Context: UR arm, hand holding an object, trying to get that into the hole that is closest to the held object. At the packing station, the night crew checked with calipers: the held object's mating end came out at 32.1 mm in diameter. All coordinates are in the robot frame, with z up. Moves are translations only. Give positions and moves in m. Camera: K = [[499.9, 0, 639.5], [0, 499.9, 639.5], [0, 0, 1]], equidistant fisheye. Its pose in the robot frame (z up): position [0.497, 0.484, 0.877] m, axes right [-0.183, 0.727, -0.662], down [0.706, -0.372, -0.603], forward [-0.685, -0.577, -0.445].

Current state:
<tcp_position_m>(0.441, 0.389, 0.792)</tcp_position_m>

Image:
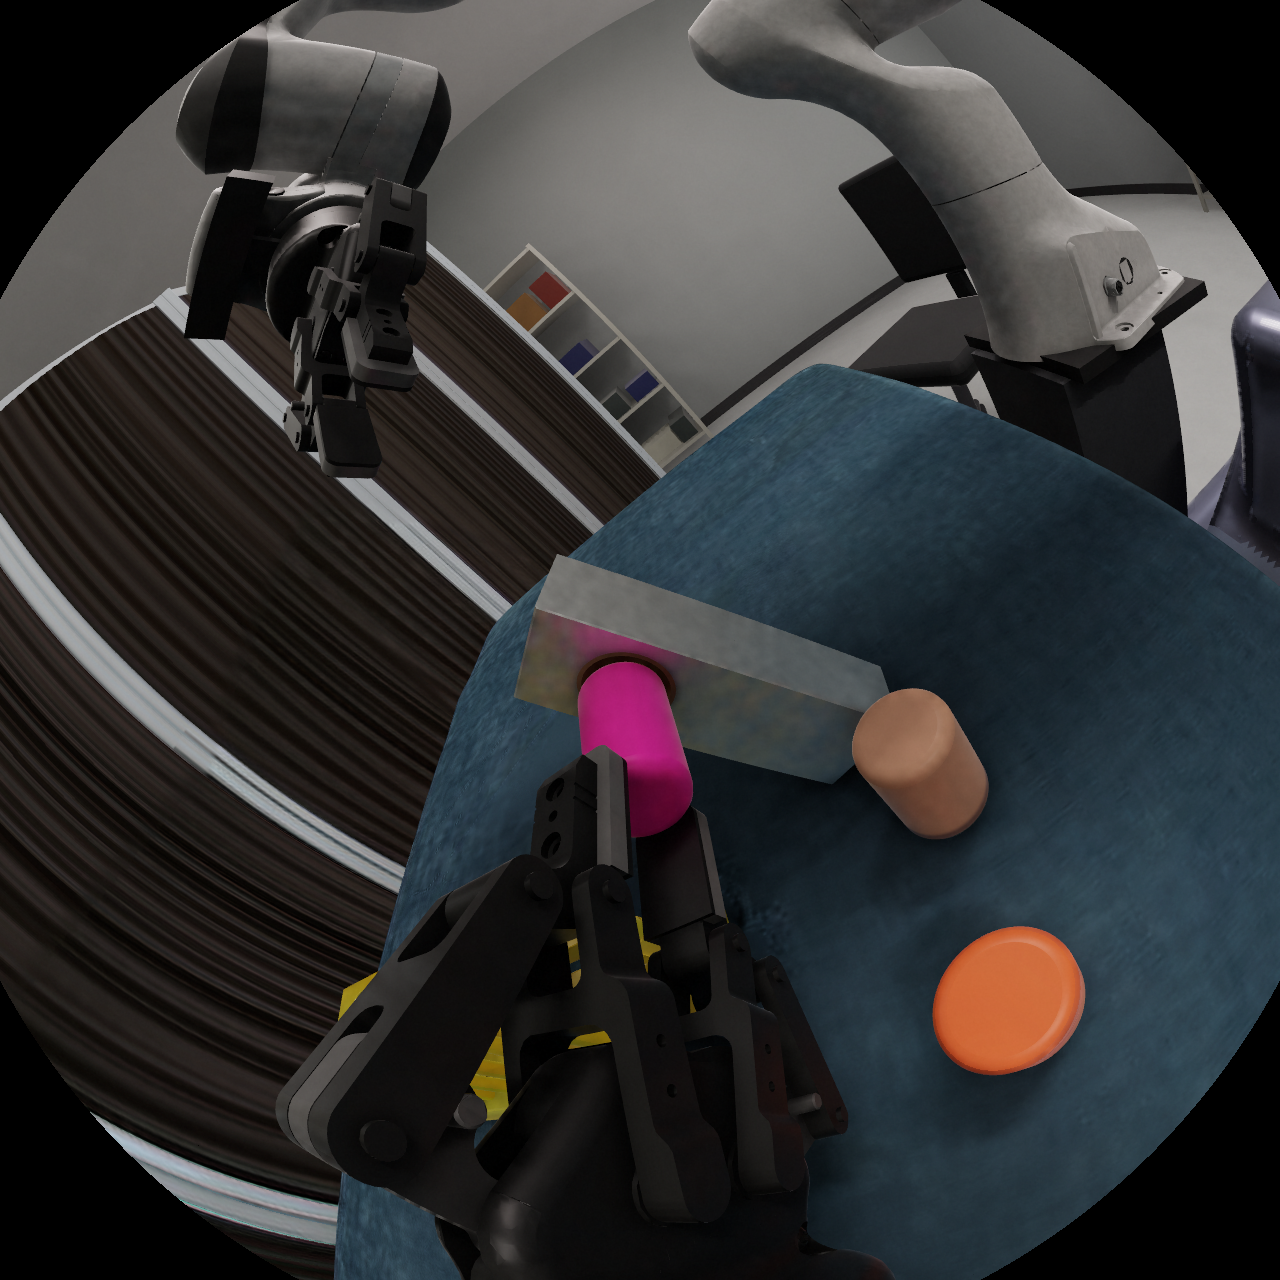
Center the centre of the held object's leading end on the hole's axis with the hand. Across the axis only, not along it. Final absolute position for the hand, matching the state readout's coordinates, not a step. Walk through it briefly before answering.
Now at (0.441, 0.389, 0.792)
Move by (0.000, -0.001, -0.002)
x: 0.441 + 0.000 = 0.441
y: 0.389 - 0.001 = 0.388
z: 0.792 - 0.002 = 0.790
Answer: (0.441, 0.388, 0.790)
